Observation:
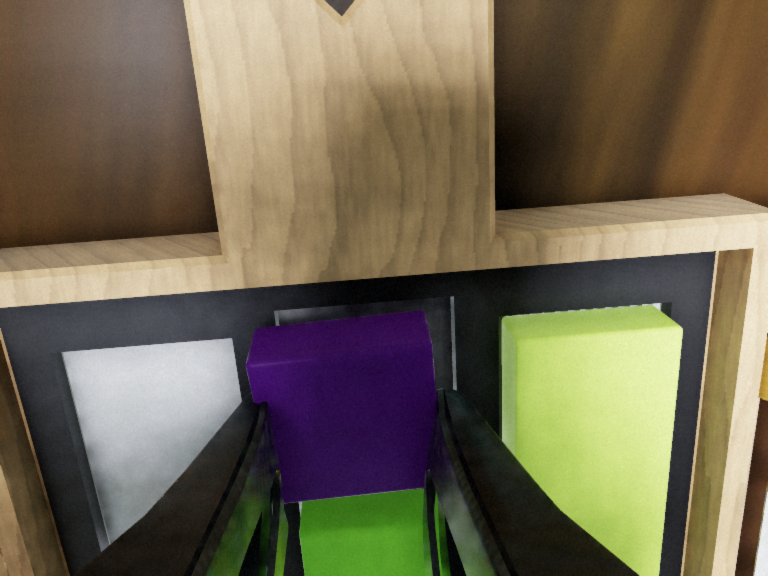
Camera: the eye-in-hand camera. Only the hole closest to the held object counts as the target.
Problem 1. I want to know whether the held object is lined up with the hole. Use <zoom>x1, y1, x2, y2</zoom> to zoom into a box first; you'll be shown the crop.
<zoom>210, 160, 620, 570</zoom>
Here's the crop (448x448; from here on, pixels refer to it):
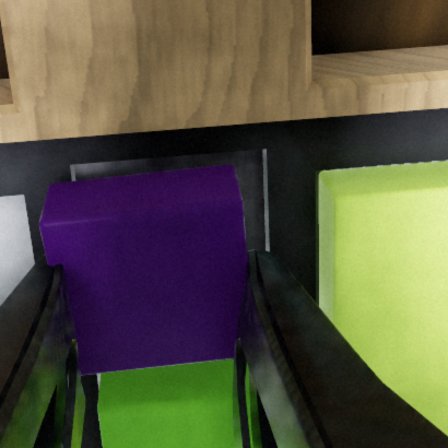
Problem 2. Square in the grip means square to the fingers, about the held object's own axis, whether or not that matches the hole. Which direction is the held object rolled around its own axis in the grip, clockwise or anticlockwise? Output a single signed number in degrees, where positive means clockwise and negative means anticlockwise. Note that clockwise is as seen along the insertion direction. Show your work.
Across its leading end, its midline runs from [64, 258] to [240, 239]
Square in the fingers, that would run from [63, 251] to [240, 247]
So it's rolled about 6° anticlockwise
Answer: -6
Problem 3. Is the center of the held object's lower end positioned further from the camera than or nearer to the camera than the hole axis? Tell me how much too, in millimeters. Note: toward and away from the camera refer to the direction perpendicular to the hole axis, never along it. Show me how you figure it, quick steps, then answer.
Leading end at [152, 249], hole at [175, 244]
Gap along the axis ≈ 2.2 mm
Pushed straight in, it lands at [152, 242]
Its miss has a component of 3.5 px nearer to the camera
Scale that way ≈ 5.73 px/mm
Offset = 3.5 / 5.73 = 0.6 mm
Answer: 0.6 mm nearer
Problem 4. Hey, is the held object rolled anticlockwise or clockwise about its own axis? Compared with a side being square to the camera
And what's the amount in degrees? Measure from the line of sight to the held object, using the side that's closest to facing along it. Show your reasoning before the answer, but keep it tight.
Across its leading end, its midline runs from [64, 258] to [240, 239]
Square to the camera, that would run from [63, 250] to [240, 248]
So it's rolled about 7° anticlockwise
Answer: 7° anticlockwise
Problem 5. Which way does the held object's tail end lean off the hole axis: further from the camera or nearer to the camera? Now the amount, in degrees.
7° further
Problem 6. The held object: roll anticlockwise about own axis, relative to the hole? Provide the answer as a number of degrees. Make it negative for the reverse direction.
2
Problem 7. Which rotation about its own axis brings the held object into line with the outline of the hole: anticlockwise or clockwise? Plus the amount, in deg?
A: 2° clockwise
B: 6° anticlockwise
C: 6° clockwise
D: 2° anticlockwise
A
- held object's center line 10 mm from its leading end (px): [152, 289]
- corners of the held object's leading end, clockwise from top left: [48, 181], [234, 161], [245, 309], [78, 328]
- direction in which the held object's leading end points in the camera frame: [-0.05, -0.43, 0.90]
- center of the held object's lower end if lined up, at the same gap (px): [176, 251]
